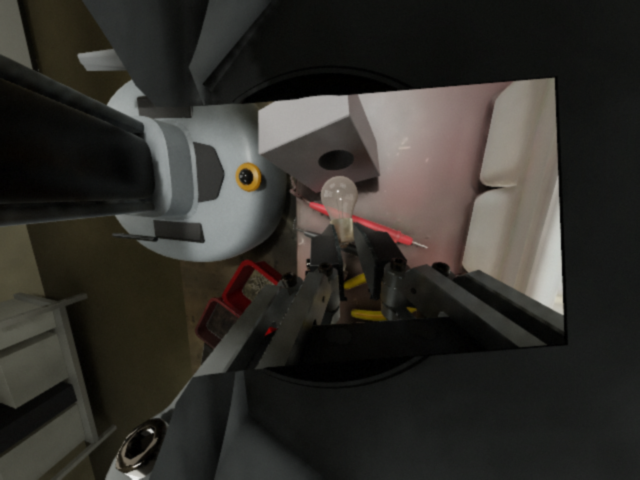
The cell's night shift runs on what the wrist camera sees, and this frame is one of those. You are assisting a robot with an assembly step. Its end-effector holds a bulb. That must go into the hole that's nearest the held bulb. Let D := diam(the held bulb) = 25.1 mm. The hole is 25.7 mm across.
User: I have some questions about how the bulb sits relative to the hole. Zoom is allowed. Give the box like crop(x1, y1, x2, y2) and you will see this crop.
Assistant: crop(240, 110, 420, 290)
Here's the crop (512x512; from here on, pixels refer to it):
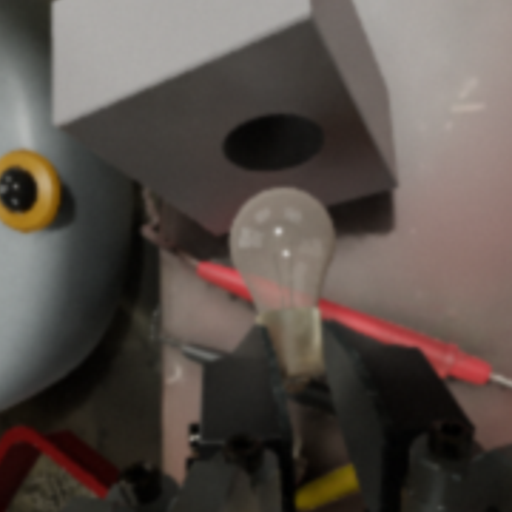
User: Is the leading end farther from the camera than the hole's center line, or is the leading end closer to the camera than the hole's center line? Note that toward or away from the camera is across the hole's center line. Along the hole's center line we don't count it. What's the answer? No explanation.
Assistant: closer
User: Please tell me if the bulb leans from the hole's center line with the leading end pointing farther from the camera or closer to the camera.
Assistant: closer
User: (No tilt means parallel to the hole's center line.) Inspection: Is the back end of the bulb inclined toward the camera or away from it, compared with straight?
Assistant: The back end is inclined 7.8° away from the camera.
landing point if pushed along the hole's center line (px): [273, 134]
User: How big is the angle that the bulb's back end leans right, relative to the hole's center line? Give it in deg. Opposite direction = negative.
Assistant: 1.0
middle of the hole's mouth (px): [273, 145]
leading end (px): [277, 191]
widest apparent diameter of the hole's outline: 103 px
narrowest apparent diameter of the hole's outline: 56 px
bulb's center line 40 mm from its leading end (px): [292, 356]
